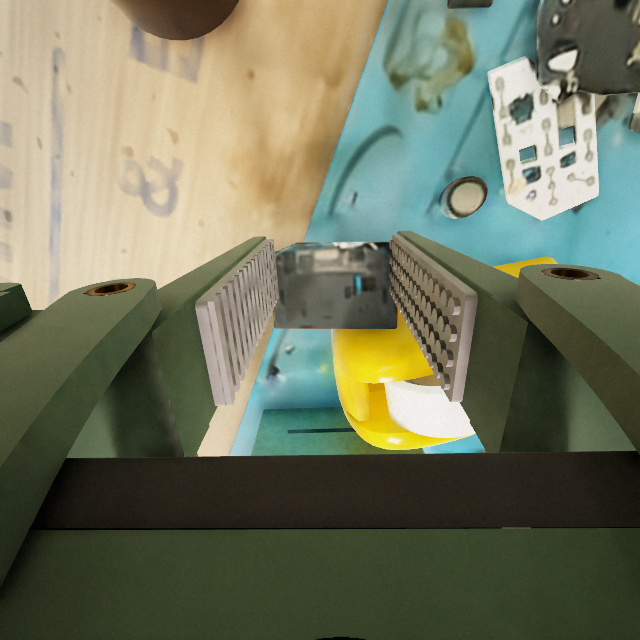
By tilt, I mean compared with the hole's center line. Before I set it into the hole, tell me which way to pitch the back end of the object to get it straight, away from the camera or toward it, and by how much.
Toward the camera by 5.9°

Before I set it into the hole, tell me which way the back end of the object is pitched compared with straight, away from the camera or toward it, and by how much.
Away from the camera by 5.9°

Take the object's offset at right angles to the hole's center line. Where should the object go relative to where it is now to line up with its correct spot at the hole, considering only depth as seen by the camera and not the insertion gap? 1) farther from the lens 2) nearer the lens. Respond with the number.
1

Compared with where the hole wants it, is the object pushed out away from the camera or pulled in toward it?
Pulled in
